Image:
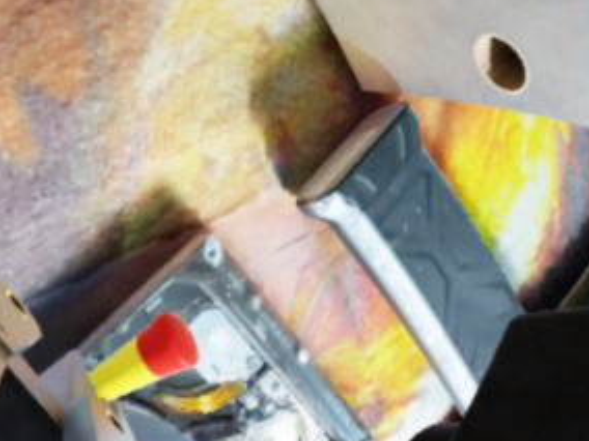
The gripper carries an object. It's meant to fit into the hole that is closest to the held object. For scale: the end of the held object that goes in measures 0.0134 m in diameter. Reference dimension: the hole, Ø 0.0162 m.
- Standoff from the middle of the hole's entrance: 116 mm

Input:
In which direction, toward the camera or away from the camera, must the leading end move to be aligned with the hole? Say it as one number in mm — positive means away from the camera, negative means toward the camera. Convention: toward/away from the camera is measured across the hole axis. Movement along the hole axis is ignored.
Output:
0
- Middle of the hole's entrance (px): (500, 64)
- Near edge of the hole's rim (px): (515, 50)

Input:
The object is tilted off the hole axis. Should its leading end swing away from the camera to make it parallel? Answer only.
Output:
Yes
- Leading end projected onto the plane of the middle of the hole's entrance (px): (501, 65)
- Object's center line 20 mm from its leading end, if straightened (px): (111, 395)
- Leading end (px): (184, 335)
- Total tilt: 28 degrees
